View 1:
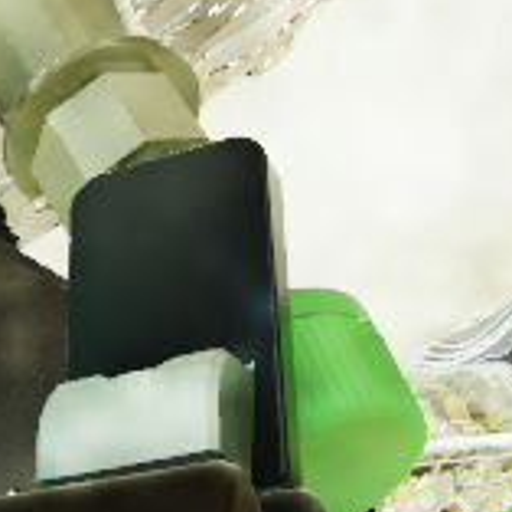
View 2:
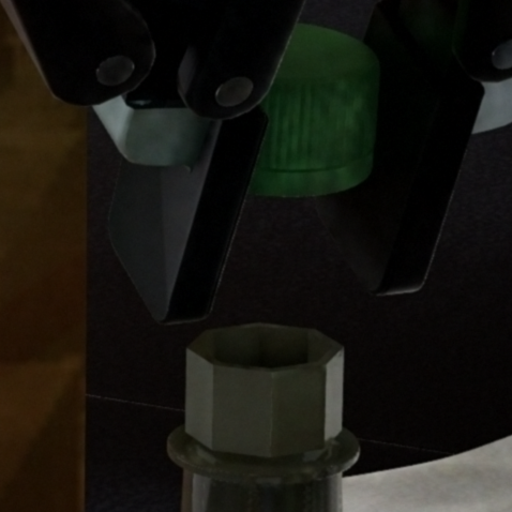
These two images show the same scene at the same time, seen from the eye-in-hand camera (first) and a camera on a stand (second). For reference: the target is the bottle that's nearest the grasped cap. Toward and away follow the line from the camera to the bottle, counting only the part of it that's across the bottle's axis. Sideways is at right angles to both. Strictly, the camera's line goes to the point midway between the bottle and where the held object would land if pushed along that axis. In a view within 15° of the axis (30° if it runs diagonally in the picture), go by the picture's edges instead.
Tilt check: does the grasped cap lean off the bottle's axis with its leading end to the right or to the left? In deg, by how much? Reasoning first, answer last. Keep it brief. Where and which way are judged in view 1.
Leading end at (258, 367)
10 mm back along its center line: (294, 442)
If it were straight, that would be at (302, 437)
The difference has a component of 9.6 px to the left
At about 9.64 px/mm, that's 9.6 / 9.64 = 1.0 mm
Its tail end leans asin(1.0 / 10) = 6° that way, so its leading end points to the right
So: Right, 6°

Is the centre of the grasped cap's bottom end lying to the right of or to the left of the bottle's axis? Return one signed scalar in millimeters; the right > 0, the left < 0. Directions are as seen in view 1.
0.3

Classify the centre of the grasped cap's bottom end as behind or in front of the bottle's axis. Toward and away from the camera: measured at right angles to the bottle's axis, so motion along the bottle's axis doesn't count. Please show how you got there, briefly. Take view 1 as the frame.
View 1: leading end at (258, 367), bottle at (152, 205)
View 2: leading end at (274, 161), bottle at (265, 346)
Let g be the gap along the axis, d the offset away from view 1's camera, and s the offset to the right in view 1
s ≈ 0.3 mm
In view 1 it looks 20.6 mm out along the axis: 0.78 g + 0.63 d = 20.6
In view 2 it looks 0.7 mm across the axis (right is positive): 0.91 d - 0.41 s = 0.7
Solving: g = 25.7 mm, d = 0.9 mm
So: Behind
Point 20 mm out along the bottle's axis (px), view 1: (229, 326)
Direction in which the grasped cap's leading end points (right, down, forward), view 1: [-0.35, -0.78, 0.51]
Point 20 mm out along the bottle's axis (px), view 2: (268, 204)
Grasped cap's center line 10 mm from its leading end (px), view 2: (279, 90)
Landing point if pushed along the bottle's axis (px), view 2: (270, 345)
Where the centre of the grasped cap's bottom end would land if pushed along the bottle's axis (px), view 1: (157, 208)

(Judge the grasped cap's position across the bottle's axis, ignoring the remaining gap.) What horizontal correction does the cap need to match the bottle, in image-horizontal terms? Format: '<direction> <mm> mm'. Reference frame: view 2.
left 0.7 mm

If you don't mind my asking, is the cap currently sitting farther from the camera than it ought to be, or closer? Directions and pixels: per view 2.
farther

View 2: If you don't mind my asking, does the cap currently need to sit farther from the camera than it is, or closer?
closer
